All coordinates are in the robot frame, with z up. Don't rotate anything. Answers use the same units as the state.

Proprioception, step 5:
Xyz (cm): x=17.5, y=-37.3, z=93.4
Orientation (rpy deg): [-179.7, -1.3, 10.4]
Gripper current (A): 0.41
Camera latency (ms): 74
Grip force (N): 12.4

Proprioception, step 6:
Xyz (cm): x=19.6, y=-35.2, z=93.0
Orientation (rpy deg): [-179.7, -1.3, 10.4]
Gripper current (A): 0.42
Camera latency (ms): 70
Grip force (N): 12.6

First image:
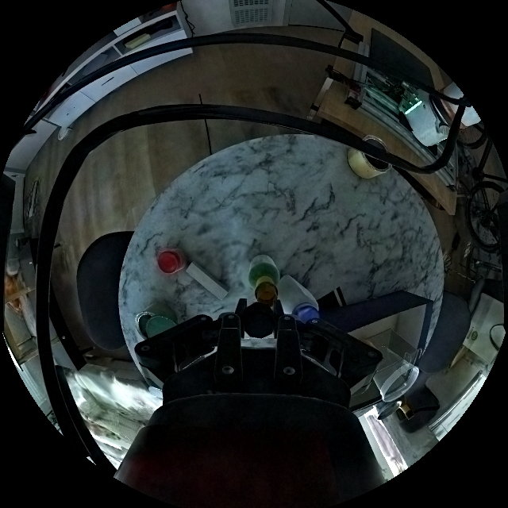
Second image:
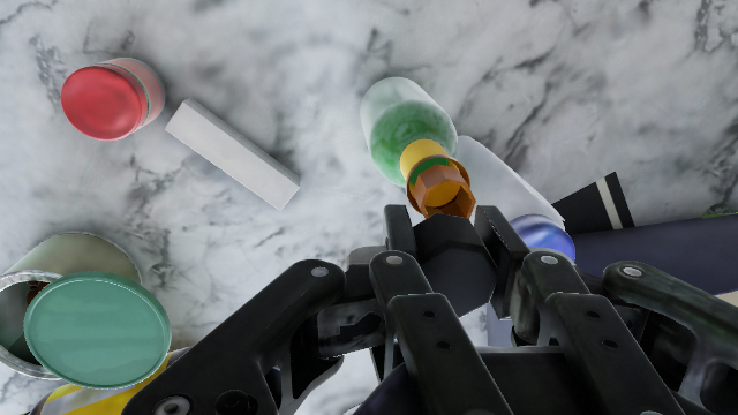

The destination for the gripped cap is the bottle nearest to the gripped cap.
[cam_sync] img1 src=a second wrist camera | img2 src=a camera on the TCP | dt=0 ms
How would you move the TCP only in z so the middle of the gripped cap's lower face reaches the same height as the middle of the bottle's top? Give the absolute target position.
x=19.6, y=-35.2, z=89.8

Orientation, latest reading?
[-179.7, -1.3, 10.4]

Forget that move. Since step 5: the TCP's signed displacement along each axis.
x=2.1, y=2.1, z=-0.4

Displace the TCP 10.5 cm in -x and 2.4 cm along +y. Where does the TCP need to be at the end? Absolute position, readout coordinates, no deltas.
x=9.1, y=-32.8, z=93.0
